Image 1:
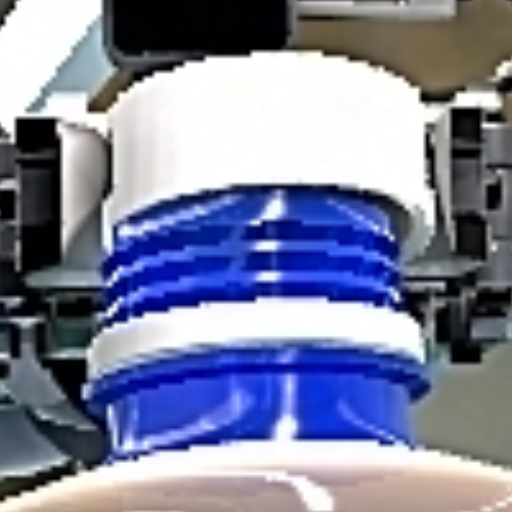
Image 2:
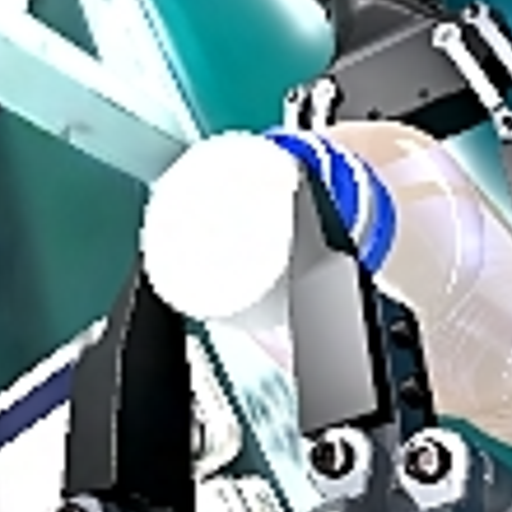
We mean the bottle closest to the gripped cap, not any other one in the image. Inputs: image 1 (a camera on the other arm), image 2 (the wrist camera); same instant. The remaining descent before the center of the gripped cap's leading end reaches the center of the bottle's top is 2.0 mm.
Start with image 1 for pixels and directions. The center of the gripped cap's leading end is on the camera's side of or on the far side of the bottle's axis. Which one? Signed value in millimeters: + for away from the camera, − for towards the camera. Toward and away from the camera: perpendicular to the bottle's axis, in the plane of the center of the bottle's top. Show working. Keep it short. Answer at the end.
Image 1: leading end at (269, 241), bottle at (249, 230)
Image 2: leading end at (259, 243), bottle at (268, 191)
Let g be the gap along the axis, d the offset away from image 1's camera, and s the offset to the right in image 1
s ≈ 2.1 mm
In image 1 it looks -1.3 mm out along the axis: 0.96 g - 0.27 d = -1.3
In image 2 it looks 9.6 mm across the axis (down is positive): 0.66 d + 0.75 s = 9.6
Solving: g = 2.1 mm, d = 12.2 mm
Final answer: +12.2
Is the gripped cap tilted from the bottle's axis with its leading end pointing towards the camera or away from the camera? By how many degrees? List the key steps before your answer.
Leading end at (269, 241)
10 mm back along its center line: (265, 158)
If it were straight, that would be at (265, 156)
The difference has a component of 1.9 px away from the camera
At about 2.65 px/mm, that's 1.9 / 2.65 = 0.7 mm
Its tail end leans asin(0.7 / 10) = 4° that way, so its leading end points towards the camera
Final answer: towards, 4°
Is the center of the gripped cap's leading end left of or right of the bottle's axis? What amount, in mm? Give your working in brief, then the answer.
Leading end at (269, 241), bottle at (249, 230)
Gap along the axis ≈ 2.0 mm
Pushed straight on, it lands at (270, 259)
Its miss has a component of 19.8 px right
Scale that way ≈ 9.24 px/mm
Offset = 19.8 / 9.24 = 2.1 mm
Final answer: right, 2.1 mm
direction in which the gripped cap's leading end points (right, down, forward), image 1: [0.04, 0.98, -0.18]
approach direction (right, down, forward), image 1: [0.04, 0.99, -0.11]
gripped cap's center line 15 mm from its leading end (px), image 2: (215, 221)
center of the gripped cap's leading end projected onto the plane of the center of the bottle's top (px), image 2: (265, 246)
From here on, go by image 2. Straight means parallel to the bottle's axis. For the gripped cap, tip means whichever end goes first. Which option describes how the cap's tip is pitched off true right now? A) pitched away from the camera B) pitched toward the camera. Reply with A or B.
A
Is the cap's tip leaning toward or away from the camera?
It's leaning away from the camera.
